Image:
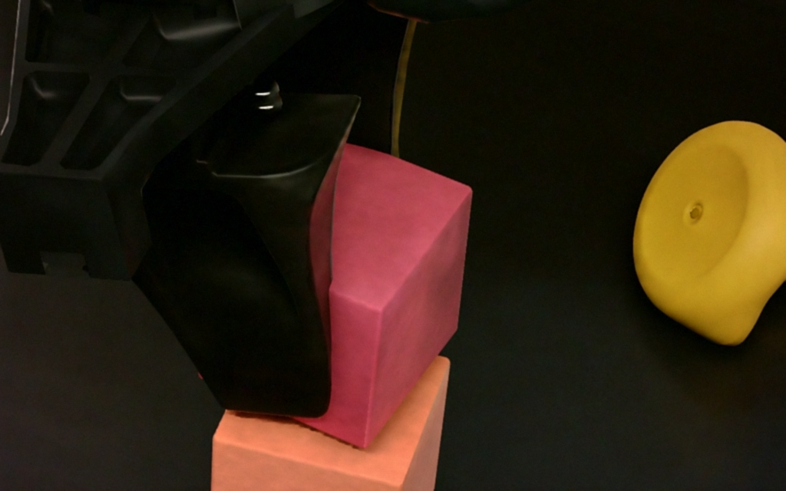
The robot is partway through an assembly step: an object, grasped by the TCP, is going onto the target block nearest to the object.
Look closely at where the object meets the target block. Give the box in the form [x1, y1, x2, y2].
[70, 51, 510, 491]
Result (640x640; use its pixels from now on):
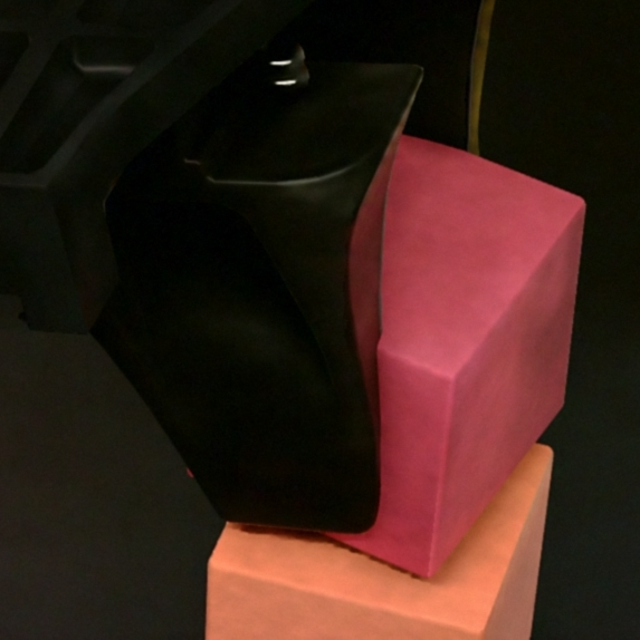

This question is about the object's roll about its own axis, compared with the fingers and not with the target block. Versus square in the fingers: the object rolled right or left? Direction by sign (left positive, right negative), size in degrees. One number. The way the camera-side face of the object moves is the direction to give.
12

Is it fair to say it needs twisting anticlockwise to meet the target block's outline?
Yes

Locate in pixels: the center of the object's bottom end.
(377,441)

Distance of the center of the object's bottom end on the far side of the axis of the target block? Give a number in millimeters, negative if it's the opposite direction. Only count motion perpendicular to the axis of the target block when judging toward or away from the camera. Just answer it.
8.2

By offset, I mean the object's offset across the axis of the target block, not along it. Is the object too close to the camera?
No.

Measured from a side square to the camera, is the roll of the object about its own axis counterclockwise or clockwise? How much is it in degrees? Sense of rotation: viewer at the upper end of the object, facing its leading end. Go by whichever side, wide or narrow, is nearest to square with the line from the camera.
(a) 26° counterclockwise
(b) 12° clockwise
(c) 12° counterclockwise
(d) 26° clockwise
d

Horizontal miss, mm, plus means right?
-1.5 mm

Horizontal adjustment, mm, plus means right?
1.5 mm

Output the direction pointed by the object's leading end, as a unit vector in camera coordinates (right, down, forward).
[-0.06, 0.74, 0.67]

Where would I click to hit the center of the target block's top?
(384,502)

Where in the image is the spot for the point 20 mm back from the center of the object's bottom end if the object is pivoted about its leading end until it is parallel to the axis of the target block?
(387,323)

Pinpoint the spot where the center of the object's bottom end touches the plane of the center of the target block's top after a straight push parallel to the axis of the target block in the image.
(376,455)

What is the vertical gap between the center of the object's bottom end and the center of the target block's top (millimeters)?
2.5

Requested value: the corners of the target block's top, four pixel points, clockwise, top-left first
(290,378), (557,443), (485,634), (204,563)

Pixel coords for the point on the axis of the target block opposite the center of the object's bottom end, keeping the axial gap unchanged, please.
(385,488)

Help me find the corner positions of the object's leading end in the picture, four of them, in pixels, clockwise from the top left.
(328,308), (566,406), (430,583), (184,477)

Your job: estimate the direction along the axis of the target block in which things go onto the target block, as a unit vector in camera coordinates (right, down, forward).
[-0.07, 0.74, 0.66]
